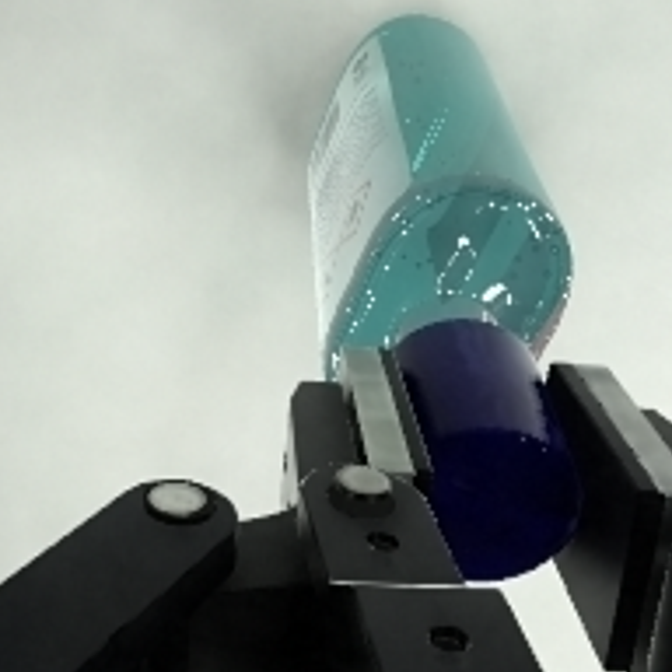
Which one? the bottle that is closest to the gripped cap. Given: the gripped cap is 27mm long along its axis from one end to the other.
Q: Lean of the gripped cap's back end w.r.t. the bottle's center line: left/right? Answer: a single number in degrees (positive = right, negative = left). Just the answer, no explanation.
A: 0
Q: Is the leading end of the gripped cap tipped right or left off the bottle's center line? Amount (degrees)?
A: 0 deg
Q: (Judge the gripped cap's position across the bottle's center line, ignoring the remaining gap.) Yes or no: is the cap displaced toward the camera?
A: Yes
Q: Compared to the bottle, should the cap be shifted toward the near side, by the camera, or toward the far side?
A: Toward the far side, 2 mm.
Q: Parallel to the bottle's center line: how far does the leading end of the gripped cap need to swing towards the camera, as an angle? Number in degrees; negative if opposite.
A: 0
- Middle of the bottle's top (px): x=446, y=343
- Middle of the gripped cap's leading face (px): x=456, y=387
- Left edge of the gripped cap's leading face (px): x=376, y=403
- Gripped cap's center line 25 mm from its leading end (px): x=481, y=501
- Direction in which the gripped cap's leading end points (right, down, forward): [0.08, -0.49, 0.87]
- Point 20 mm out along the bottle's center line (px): x=464, y=419
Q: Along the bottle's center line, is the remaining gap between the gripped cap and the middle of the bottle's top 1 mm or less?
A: No
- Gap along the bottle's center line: 15 mm
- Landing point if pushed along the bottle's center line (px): x=443, y=331
